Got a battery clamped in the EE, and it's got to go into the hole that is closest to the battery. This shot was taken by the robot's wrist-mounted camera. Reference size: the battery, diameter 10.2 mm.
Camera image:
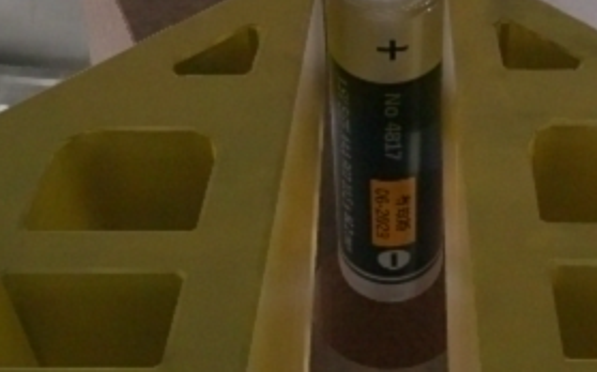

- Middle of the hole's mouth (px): x=390, y=297
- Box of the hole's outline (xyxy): [309, 232, 470, 369]
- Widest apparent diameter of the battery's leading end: 104 px
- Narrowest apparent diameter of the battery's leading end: 89 px
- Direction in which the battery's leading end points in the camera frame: [-0.01, 0.75, 0.66]
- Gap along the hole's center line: 3.4 mm
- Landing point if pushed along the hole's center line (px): x=390, y=281
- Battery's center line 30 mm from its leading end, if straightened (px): x=398, y=42

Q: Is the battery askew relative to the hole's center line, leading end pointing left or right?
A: Right

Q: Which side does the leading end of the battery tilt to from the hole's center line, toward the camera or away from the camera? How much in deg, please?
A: Away, 4°

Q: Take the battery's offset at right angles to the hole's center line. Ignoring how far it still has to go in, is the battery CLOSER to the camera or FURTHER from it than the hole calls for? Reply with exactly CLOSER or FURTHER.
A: FURTHER

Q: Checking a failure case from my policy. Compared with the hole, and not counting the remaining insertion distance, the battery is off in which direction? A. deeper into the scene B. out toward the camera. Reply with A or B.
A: A
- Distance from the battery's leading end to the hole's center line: 2.0 mm
